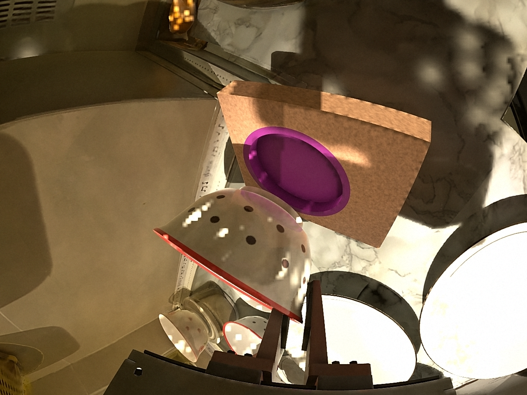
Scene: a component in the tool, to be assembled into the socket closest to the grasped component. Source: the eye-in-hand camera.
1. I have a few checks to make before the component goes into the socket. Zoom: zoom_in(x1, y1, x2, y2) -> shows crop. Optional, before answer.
zoom_in(180, 70, 430, 320)
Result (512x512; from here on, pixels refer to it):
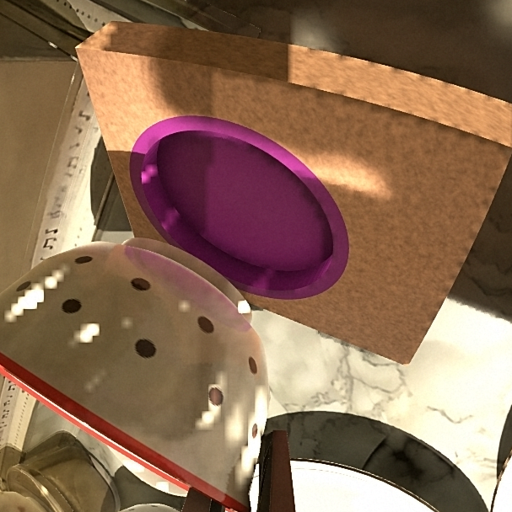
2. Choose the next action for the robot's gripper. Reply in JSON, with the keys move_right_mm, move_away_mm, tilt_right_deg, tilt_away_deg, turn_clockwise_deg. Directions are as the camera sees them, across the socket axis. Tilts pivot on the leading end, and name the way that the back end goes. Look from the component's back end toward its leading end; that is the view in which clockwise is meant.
{"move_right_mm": 0.3, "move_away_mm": -15.6, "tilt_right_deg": -2, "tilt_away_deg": -5, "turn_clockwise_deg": 0}
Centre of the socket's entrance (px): [231, 219]
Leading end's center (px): [184, 287]
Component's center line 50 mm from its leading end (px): [108, 407]
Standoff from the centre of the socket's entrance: 25.0 mm
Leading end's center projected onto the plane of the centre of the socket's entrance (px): [217, 238]
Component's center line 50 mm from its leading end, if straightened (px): [104, 403]
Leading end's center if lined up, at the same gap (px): [196, 270]
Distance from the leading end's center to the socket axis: 15.6 mm
